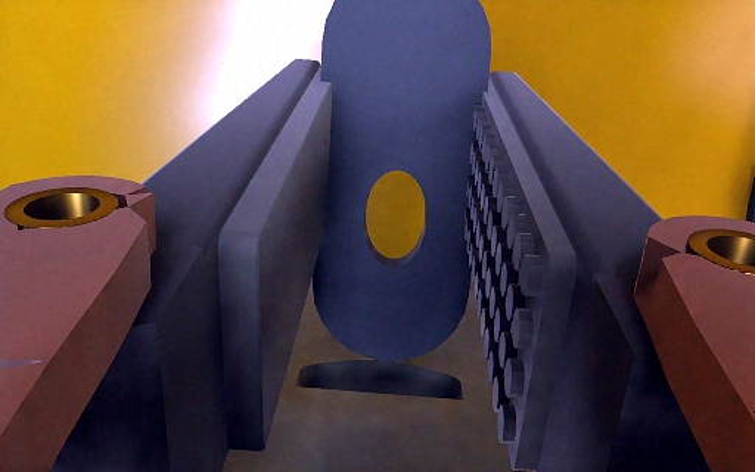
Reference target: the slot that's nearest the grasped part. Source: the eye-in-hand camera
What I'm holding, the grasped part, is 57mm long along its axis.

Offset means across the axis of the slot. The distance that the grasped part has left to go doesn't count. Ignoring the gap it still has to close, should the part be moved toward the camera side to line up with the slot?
No

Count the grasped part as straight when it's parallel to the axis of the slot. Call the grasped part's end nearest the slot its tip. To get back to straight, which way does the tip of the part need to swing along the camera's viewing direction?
Away from the camera

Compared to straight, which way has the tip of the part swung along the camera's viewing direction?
Toward the camera

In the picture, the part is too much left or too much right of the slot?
Too much right
